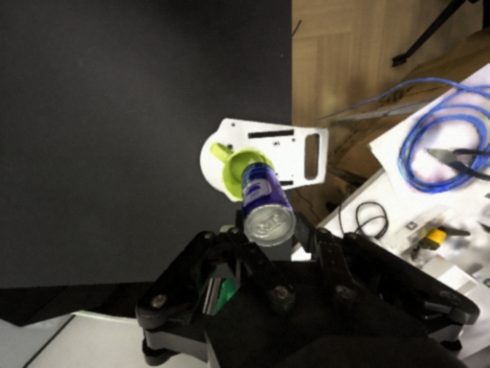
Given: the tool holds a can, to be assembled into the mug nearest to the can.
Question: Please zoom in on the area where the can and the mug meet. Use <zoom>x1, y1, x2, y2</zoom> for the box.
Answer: <zoom>160, 100, 310, 250</zoom>
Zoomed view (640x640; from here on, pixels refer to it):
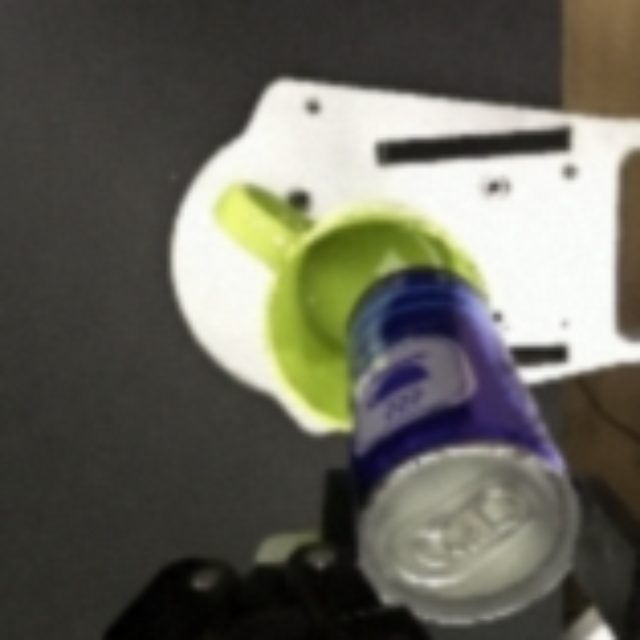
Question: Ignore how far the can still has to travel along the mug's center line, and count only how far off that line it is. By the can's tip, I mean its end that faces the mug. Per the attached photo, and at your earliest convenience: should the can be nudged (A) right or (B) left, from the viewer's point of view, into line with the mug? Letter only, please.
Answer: B
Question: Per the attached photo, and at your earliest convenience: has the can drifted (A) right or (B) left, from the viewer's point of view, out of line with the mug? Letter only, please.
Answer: A
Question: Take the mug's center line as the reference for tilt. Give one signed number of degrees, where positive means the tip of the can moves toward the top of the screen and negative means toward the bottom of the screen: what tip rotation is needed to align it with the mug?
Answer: -12
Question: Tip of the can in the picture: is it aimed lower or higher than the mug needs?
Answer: higher
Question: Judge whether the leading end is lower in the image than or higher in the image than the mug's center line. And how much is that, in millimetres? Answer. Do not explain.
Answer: higher, 1.3 mm
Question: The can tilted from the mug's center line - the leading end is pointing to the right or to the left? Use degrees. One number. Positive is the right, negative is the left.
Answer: -3
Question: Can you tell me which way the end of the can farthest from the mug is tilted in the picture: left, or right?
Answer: Right
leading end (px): (419,334)
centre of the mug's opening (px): (377,329)
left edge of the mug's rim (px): (269,329)
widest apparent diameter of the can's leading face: 147 px
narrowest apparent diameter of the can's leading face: 129 px
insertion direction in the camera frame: [0.02, -0.29, 0.96]
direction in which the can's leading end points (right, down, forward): [-0.03, -0.47, 0.88]
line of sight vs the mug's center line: 14°
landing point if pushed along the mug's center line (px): (417,326)
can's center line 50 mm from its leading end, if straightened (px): (429,378)
